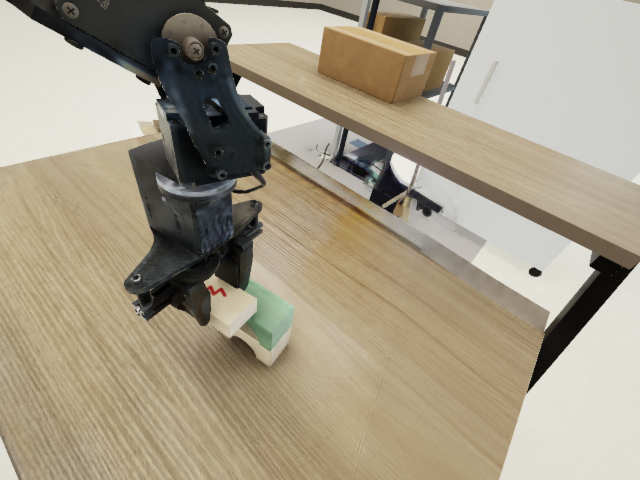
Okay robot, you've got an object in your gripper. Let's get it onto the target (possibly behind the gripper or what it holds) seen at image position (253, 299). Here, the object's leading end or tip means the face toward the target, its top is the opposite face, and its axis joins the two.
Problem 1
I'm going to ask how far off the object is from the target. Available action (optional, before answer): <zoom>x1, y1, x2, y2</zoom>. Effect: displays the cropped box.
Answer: <zoom>60, 180, 340, 460</zoom>
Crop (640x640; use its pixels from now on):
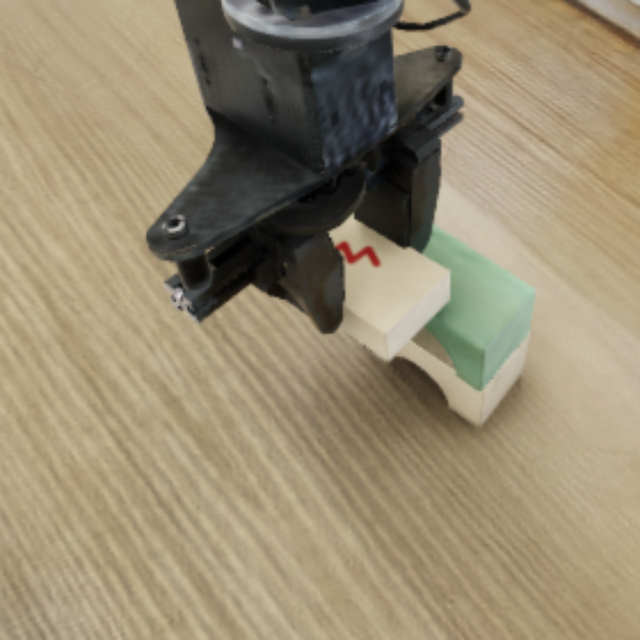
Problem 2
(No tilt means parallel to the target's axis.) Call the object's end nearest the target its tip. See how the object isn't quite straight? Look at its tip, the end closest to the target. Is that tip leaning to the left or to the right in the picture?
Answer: Right
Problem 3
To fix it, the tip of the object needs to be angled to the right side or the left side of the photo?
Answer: It needs to be angled to the left side.
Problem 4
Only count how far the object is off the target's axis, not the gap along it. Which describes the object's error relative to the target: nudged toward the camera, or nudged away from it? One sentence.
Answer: It's nudged toward the camera.
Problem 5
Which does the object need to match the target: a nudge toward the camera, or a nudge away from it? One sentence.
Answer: It needs a nudge away from the camera.
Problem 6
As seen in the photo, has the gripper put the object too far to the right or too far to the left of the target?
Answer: It has put it too far to the left.
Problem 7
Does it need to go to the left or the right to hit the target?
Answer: right
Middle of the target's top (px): (442, 272)
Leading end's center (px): (352, 284)
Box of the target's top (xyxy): [345, 204, 538, 351]
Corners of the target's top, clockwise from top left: (345, 255), (406, 204), (538, 288), (484, 351)
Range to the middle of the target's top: 26.0 cm
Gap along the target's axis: 2.5 mm
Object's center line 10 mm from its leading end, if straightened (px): (351, 266)
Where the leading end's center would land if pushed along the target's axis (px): (353, 288)
